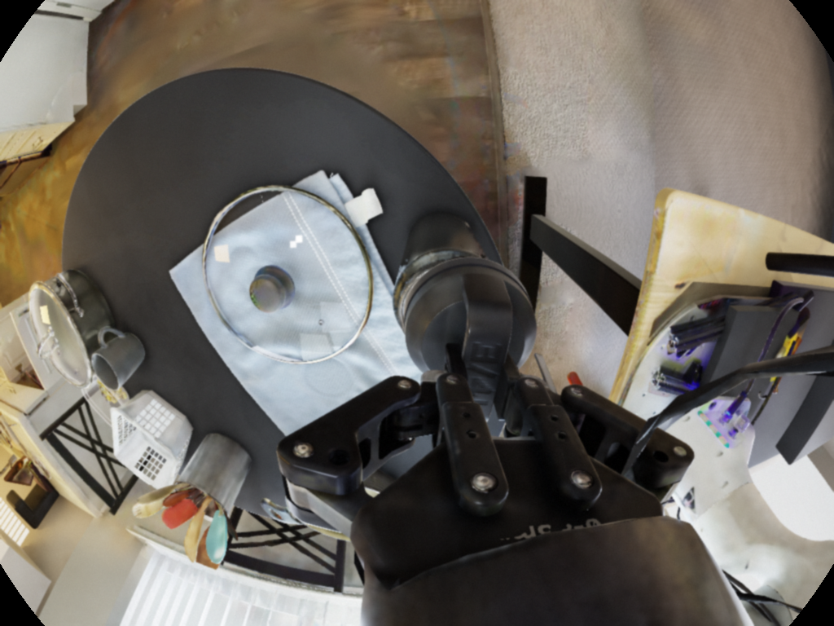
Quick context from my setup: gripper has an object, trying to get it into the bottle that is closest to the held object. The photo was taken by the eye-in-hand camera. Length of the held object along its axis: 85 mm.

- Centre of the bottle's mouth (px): (449, 314)
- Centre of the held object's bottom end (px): (465, 303)
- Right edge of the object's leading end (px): (514, 295)
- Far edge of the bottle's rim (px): (456, 355)
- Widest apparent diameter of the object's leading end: 99 px
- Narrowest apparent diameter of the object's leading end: 89 px
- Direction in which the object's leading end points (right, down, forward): [0.05, -0.45, 0.89]
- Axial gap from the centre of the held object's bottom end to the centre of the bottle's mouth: 7.4 mm
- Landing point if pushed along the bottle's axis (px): (464, 298)
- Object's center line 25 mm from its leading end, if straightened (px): (469, 320)
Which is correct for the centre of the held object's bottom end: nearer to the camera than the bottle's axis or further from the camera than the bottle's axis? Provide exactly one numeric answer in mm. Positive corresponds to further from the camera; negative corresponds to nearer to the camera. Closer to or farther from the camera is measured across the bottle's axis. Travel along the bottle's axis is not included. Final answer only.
-10.2
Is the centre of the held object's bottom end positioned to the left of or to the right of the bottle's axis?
Right
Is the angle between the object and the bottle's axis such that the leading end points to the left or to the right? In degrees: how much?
1 degree right
